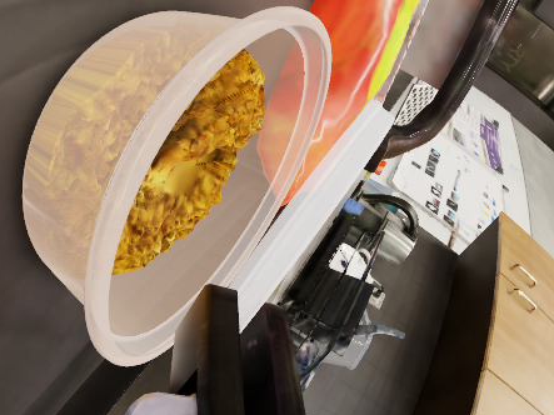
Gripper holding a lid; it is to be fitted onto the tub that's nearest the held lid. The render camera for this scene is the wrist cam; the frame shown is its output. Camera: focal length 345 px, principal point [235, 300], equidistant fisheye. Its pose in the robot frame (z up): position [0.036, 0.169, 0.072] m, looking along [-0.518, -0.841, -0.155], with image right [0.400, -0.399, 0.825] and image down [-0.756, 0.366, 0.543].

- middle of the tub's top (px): [242, 205]
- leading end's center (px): [281, 235]
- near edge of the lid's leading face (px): [267, 231]
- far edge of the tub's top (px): [271, 224]
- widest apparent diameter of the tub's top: 402 px
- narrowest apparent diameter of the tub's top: 147 px
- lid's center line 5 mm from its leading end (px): [292, 243]
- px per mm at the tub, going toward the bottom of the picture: 3.3
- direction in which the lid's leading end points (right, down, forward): [-0.80, -0.60, 0.04]
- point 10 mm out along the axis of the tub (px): [270, 222]
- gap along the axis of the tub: 11 mm
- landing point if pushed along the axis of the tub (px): [257, 220]
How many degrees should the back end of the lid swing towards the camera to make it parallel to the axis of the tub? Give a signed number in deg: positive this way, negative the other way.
6
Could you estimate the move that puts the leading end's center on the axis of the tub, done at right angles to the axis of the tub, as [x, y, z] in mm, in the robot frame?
[10.0, 25.5, 0.0]
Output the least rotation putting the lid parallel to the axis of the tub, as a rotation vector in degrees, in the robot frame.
[-4, 7, 0]
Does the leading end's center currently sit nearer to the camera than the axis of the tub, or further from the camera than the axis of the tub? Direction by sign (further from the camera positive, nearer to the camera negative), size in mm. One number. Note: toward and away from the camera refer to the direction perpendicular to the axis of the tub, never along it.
27
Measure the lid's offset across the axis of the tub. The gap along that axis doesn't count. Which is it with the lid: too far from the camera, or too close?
Too far from the camera, 27 mm.
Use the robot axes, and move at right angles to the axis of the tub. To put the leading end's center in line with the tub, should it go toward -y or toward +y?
+y
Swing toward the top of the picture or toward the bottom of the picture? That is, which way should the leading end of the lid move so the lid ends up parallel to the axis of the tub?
down
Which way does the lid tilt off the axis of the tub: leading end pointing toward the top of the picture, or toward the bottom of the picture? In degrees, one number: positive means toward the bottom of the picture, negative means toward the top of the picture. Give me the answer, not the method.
-5
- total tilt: 8 deg
